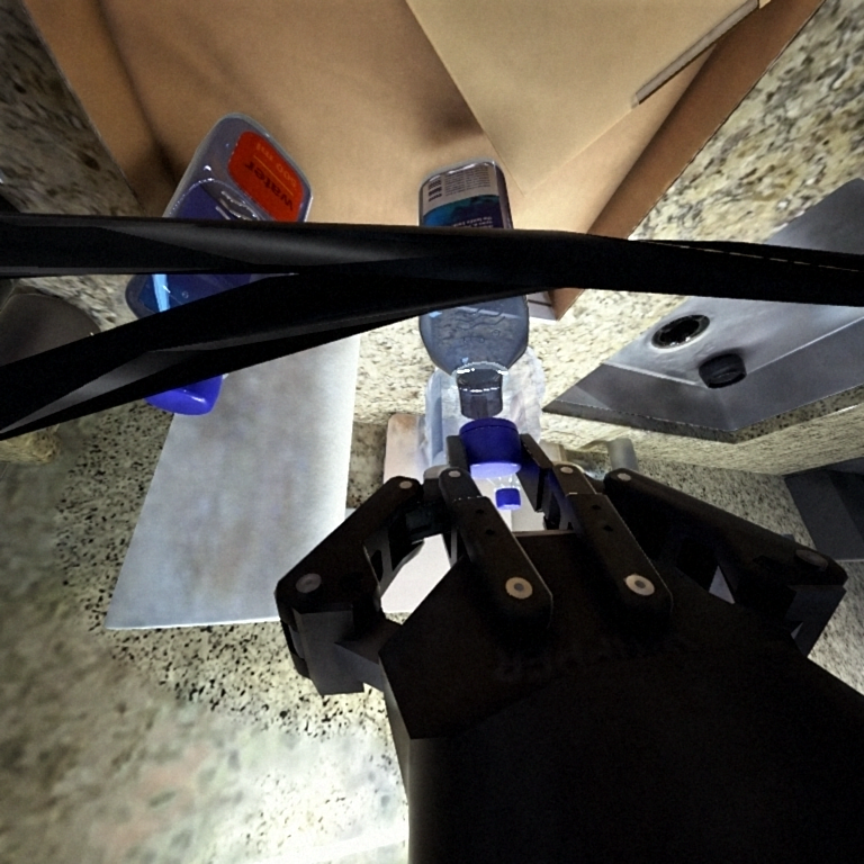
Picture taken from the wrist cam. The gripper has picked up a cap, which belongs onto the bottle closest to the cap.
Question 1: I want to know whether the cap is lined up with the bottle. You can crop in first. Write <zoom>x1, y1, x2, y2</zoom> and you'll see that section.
<zoom>410, 380, 540, 510</zoom>
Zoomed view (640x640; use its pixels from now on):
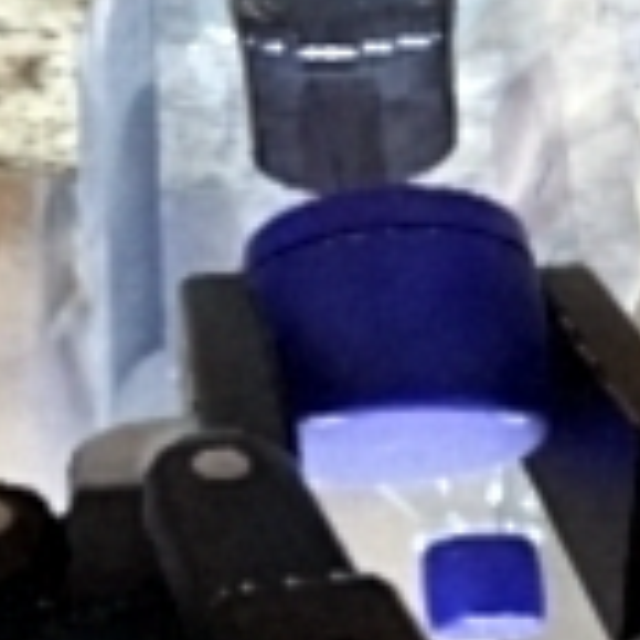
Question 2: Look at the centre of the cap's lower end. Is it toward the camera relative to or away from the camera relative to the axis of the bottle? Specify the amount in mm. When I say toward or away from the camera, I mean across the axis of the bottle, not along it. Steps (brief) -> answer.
Leading end at [381, 243], bottle at [354, 148]
Gap along the axis ≈ 13.7 mm
Pushed straight on, it lands at [370, 124]
Its miss has a component of 21.5 px toward the camera
Scale that way ≈ 4.41 px/mm
Offset = 21.5 / 4.41 = 4.9 mm
Answer: toward, 4.9 mm
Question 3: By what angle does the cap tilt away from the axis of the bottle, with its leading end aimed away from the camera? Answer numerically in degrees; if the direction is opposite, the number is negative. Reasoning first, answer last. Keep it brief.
Leading end at [381, 243]
20 mm back along its center line: [399, 432]
If it were straight, that would be at [399, 431]
The difference has a component of 1.1 px away from the camera
At about 3.18 px/mm, that's 1.1 / 3.18 = 0.3 mm
Its tail end leans asin(0.3 / 20) = 1° that way, so its leading end points toward the camera
Answer: -1
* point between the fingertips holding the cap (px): [378, 353]
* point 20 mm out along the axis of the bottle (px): [369, 320]
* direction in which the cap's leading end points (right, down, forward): [-0.02, -0.92, 0.40]
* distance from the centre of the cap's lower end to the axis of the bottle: 5.2 mm
